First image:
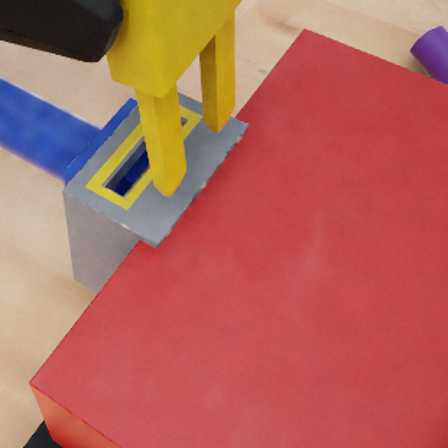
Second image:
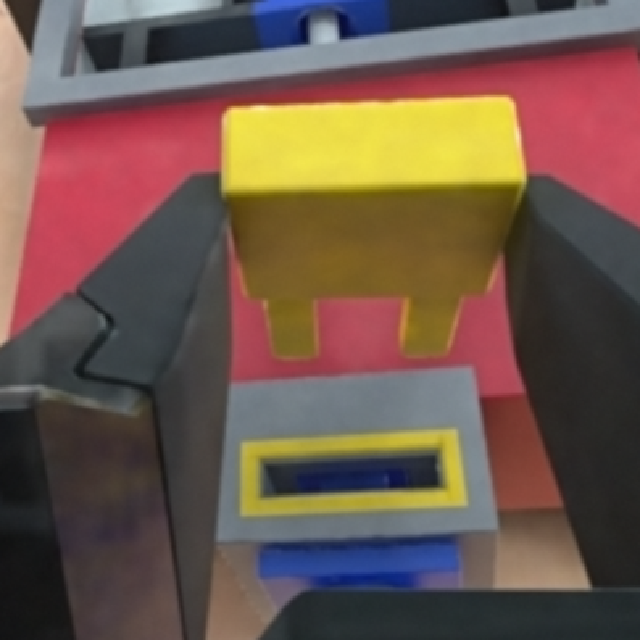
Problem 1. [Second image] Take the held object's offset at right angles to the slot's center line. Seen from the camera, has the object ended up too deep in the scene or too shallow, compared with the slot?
Too deep
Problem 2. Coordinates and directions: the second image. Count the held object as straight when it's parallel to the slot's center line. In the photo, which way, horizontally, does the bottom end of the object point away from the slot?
Left
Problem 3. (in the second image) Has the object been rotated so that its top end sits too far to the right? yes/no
yes
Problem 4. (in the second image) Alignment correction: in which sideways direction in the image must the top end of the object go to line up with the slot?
Left
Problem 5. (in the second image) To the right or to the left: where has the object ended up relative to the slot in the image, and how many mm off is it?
To the right, 5 mm
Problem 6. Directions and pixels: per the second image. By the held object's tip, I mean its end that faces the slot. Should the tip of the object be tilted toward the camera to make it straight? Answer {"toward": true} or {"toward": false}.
{"toward": true}
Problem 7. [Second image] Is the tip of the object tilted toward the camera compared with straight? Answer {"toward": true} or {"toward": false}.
{"toward": false}
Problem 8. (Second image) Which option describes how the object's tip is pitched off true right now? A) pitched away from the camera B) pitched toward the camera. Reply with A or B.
A
